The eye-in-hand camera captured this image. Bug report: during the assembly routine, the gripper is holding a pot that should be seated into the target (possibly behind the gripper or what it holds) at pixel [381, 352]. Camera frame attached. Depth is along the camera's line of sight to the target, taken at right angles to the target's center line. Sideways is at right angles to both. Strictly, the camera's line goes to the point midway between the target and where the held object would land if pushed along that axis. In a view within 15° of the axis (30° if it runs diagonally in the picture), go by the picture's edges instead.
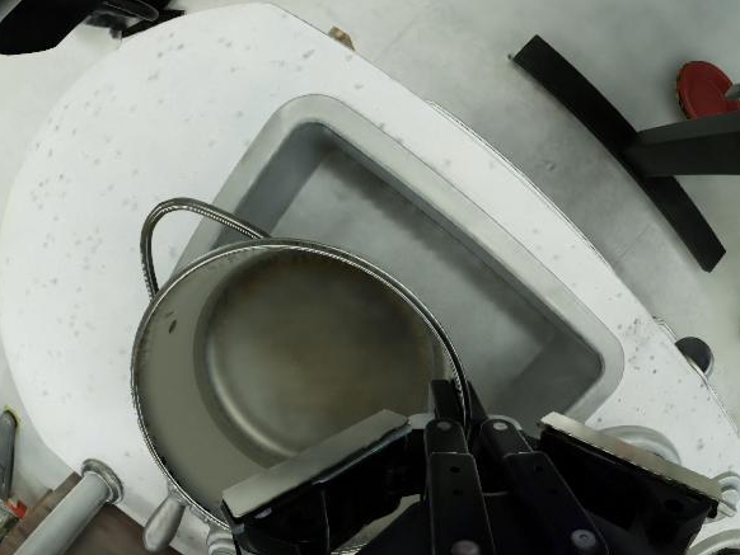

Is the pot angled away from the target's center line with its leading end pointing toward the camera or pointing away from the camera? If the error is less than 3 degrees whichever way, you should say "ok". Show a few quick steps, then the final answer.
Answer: Leading end at (319, 364)
50 mm back along its center line: (293, 411)
If it were straight, that would be at (292, 414)
The difference has a component of 3.0 px toward the camera
At about 2.23 px/mm, that's 3.0 / 2.23 = 1.3 mm
Its rear end leans asin(1.3 / 50) = 1° that way, so its leading end points away from the camera
So: ok
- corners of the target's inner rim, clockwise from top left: (304, 110), (611, 367), (440, 528), (162, 335)
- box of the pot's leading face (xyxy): [219, 256, 428, 456]
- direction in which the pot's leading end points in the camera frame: [0.04, -0.31, 0.95]
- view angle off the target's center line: 21 degrees
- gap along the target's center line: 33.8 mm
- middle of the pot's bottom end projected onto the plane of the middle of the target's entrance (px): (331, 341)
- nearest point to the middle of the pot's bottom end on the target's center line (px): (377, 376)
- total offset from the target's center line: 28.6 mm
